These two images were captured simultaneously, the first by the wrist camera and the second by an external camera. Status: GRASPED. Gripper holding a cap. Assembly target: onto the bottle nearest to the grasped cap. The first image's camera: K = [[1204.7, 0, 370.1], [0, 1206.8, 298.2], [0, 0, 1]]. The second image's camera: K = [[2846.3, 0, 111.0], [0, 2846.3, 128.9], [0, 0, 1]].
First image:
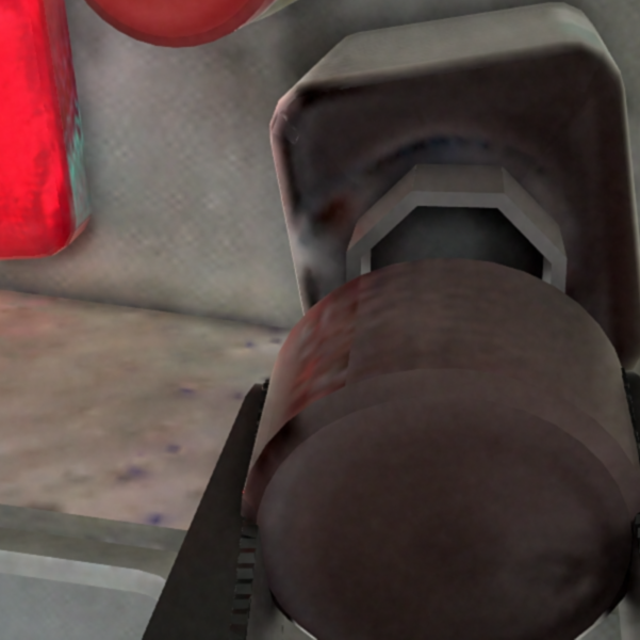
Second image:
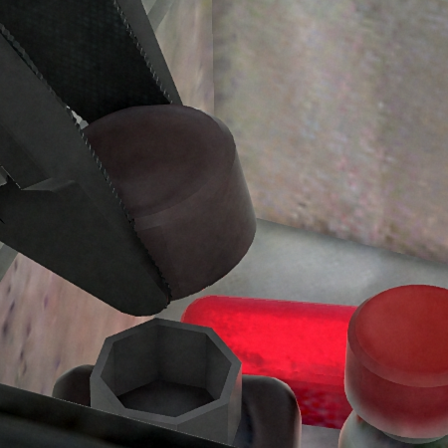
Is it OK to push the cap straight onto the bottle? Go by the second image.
No. Tilt the cap's back end 13.5° right, pivoting on its leading end. Then guide it straight on.
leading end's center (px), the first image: (446, 408)
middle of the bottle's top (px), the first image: (454, 298)
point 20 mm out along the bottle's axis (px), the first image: (450, 377)
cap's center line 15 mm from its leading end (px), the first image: (446, 546)
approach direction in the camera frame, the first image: [0.08, -0.32, 0.94]
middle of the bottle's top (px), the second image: (166, 370)
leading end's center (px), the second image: (163, 242)
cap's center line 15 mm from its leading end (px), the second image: (137, 162)
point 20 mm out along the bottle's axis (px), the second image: (165, 270)
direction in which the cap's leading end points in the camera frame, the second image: [0.25, 0.76, 0.60]
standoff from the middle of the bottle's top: 25.2 mm
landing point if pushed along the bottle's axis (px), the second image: (164, 368)
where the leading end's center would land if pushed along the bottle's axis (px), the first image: (452, 301)
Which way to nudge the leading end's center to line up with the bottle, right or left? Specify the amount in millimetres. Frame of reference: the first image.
right, 0.2 mm
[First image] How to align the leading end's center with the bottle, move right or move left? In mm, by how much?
right, 0.2 mm
